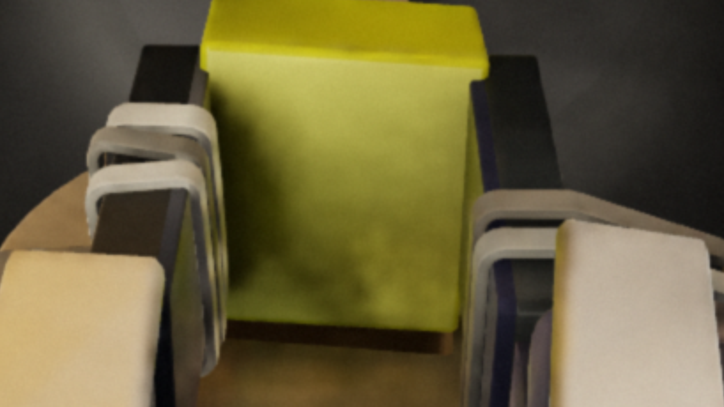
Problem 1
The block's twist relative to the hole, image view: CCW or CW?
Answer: CCW
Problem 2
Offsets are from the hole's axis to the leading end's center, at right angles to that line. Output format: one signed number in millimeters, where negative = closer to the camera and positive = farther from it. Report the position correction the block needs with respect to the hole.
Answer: 2
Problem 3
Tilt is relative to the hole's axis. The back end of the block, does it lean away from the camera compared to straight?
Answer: Yes
